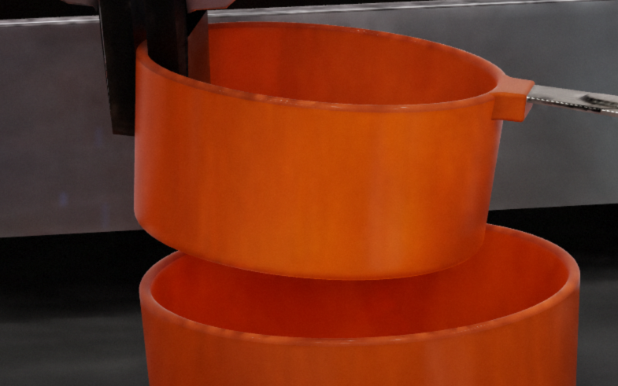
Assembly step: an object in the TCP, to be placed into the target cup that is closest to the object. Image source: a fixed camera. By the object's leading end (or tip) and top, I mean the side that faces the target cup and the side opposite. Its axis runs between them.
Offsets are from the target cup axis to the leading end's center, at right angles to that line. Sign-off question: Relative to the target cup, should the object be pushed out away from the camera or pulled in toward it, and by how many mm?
In toward the camera, 1 mm
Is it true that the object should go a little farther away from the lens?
No
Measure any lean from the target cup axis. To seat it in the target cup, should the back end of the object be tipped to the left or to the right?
left
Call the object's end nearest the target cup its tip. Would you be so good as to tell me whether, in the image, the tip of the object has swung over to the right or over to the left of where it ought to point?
It has swung 7° over to the left.
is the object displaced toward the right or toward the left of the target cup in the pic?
toward the left
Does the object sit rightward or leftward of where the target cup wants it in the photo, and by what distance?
Leftward, 10 mm
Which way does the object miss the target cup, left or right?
left
